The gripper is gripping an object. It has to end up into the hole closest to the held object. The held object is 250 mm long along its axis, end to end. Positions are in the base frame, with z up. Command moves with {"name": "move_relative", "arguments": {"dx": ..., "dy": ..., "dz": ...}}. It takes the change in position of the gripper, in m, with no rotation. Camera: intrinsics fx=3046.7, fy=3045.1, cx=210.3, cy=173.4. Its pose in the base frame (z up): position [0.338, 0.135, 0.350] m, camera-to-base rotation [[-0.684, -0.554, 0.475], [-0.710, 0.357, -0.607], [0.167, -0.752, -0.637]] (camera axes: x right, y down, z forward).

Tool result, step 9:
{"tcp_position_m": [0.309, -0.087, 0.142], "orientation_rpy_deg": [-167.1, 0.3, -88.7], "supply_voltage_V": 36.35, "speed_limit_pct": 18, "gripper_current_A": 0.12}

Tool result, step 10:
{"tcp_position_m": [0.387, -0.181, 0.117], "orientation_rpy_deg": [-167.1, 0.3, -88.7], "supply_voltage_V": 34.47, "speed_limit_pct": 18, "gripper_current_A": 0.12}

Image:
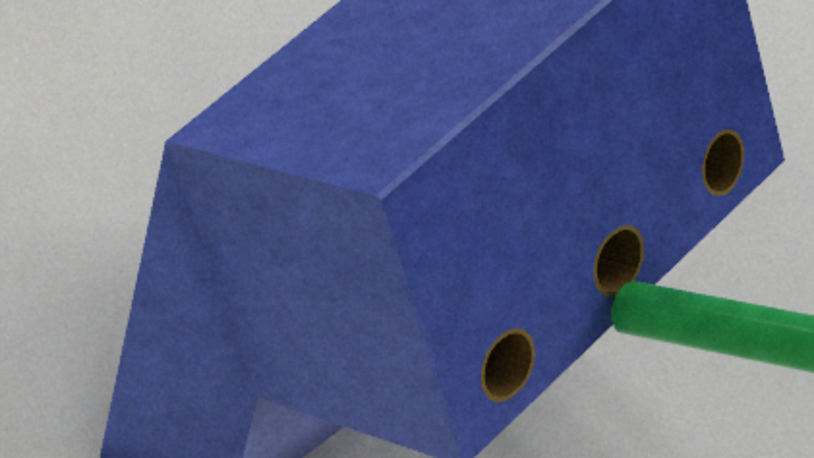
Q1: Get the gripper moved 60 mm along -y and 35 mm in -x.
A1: {"name": "move_relative", "arguments": {"dx": -0.035, "dy": -0.060, "dz": 0.000}}
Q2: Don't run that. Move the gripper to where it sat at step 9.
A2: {"name": "move_relative", "arguments": {"dx": -0.078, "dy": 0.094, "dz": 0.025}}
